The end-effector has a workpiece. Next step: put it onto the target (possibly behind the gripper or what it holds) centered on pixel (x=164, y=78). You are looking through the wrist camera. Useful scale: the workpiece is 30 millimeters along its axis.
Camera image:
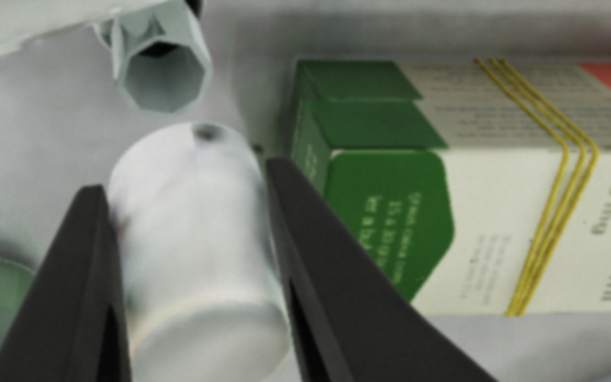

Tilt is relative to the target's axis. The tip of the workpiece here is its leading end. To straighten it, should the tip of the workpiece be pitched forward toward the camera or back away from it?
The tip should be pitched back away from the camera.
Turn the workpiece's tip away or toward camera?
away
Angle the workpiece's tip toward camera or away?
away
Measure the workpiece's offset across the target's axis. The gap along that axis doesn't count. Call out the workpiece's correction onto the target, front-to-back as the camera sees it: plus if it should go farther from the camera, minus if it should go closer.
-2 mm
